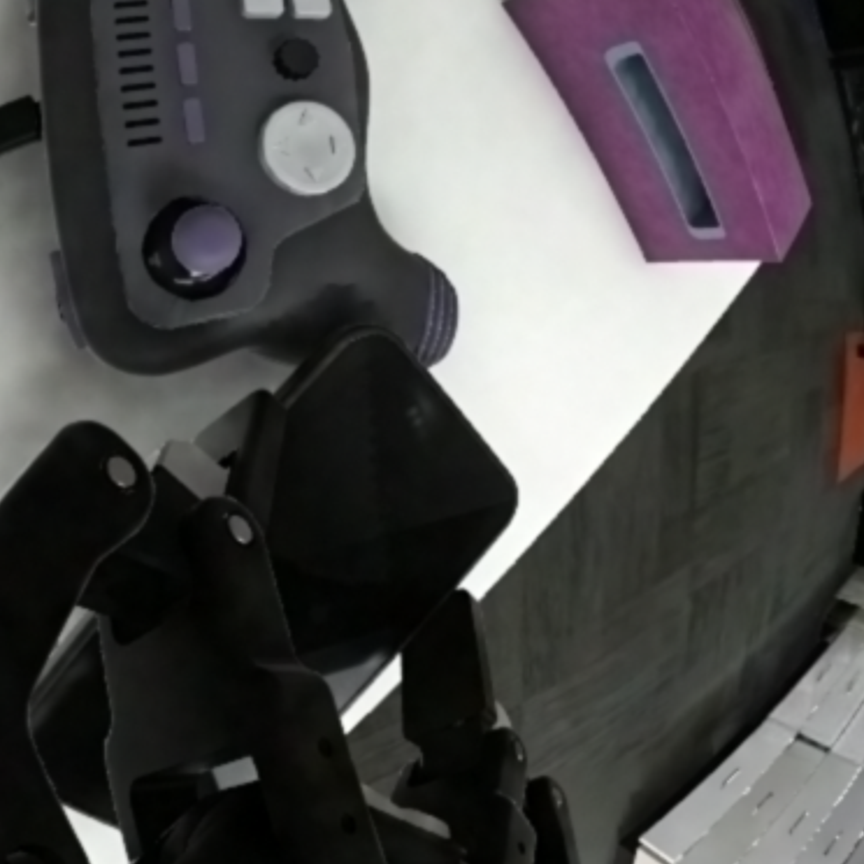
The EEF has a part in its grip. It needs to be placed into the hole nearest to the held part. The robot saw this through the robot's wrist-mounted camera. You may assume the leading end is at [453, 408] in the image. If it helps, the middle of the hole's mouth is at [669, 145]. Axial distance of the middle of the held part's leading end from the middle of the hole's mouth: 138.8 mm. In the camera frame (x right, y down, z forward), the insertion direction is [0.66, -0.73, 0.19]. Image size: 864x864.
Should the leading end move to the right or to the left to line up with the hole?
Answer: left

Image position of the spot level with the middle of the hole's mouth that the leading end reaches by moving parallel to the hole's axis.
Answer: [691, 144]

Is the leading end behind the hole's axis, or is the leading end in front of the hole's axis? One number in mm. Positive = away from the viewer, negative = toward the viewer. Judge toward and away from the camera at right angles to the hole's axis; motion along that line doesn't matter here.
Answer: -7.4

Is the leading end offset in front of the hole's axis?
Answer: yes

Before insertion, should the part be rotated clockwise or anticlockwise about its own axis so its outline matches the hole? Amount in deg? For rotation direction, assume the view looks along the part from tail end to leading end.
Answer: 0 degrees

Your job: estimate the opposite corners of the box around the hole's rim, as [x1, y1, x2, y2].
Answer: [609, 52, 721, 229]

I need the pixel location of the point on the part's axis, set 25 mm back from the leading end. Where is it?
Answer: [383, 487]

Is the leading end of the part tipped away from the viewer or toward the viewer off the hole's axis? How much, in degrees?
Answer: 5 degrees toward

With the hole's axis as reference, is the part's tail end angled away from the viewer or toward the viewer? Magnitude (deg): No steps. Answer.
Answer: 5 degrees away
